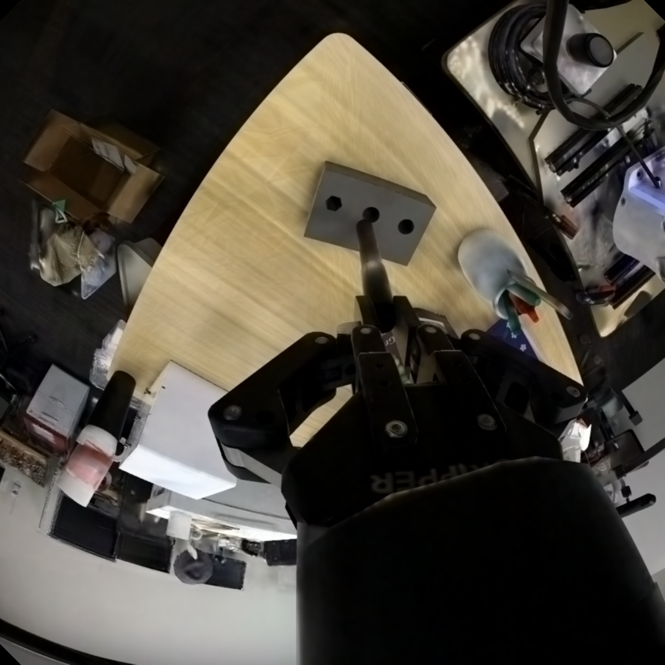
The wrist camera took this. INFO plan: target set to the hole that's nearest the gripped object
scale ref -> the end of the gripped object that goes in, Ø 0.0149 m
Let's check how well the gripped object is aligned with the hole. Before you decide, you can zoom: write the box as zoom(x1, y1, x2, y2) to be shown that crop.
zoom(310, 190, 410, 290)
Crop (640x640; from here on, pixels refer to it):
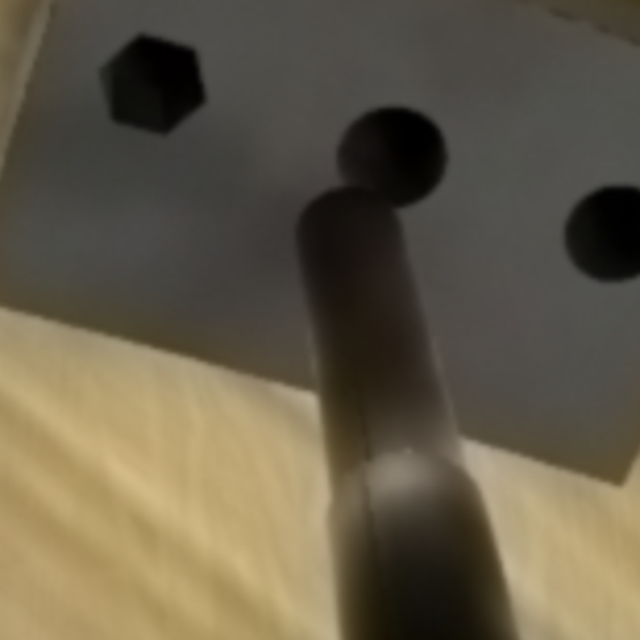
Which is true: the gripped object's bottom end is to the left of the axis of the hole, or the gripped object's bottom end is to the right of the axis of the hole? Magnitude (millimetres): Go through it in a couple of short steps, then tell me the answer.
Leading end at [348, 234], hole at [392, 158]
Gap along the axis ≈ 22.9 mm
Pushed straight in, it lands at [333, 173]
Its miss has a component of 60.7 px to the left
Scale that way ≈ 6.77 px/mm
Offset = 60.7 / 6.77 = 9.0 mm
Answer: left, 9.0 mm
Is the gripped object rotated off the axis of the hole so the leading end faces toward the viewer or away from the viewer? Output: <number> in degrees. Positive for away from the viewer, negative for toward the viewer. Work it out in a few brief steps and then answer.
Leading end at [348, 234]
50 mm back along its center line: [381, 392]
If it were straight, that would be at [390, 406]
The difference has a component of 15.9 px toward the viewer
At about 7.47 px/mm, that's 15.9 / 7.47 = 2.1 mm
Its rear end leans asin(2.1 / 50) = 2° that way, so its leading end points away from the viewer
Answer: +2
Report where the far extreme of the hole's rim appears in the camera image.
[405, 206]
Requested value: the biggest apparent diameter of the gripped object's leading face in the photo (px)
109 px
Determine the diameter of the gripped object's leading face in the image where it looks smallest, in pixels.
99 px
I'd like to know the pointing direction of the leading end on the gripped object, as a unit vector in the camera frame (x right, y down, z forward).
[0.01, -0.65, 0.76]
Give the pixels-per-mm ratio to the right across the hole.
6.8
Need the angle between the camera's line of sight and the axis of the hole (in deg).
23°
